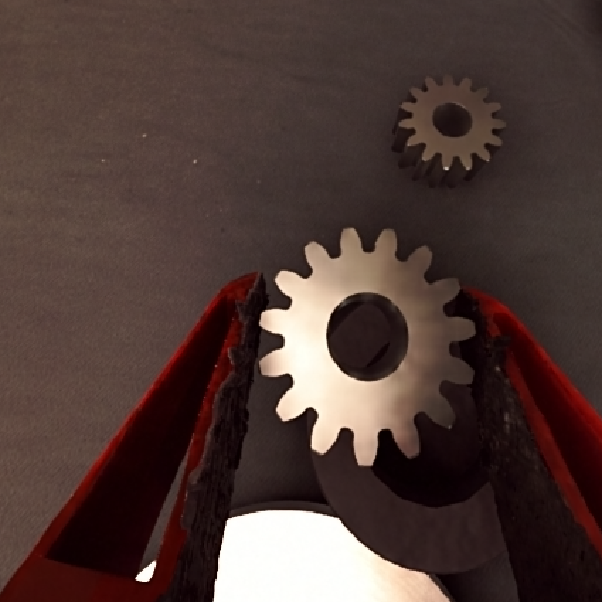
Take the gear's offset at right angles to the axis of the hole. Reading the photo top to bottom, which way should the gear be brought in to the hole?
Toward the bottom

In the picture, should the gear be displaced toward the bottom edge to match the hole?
Yes

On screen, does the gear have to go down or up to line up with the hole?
Down

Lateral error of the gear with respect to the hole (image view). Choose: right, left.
Left

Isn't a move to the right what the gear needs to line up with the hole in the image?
Yes
